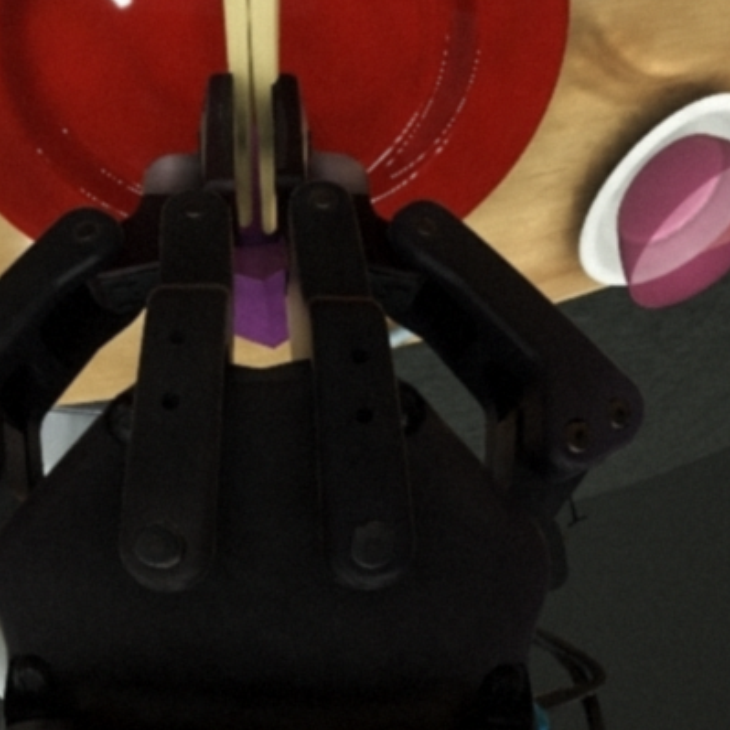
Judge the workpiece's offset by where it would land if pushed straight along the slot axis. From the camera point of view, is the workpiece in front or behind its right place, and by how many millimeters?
Behind, 2 mm
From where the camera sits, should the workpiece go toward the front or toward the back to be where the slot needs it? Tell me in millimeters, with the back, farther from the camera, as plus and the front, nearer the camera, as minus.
-2 mm
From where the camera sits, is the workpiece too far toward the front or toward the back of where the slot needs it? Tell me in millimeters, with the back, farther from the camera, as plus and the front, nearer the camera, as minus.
+2 mm
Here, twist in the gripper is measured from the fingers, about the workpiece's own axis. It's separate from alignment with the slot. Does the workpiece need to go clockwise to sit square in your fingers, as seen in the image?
No
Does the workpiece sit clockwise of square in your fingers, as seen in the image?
Yes
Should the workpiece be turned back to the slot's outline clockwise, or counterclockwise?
counterclockwise
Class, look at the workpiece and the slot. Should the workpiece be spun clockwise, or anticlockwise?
anticlockwise
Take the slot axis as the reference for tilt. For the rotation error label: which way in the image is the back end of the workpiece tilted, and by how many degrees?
Right, 6°
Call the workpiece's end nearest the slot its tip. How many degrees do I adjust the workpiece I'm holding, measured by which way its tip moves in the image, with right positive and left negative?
6°
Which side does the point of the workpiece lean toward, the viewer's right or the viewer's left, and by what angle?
The viewer's left, 6°
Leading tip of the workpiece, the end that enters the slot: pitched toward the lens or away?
Away
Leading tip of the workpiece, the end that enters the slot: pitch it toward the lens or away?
Toward the lens
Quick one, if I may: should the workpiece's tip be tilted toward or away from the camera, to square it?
Toward
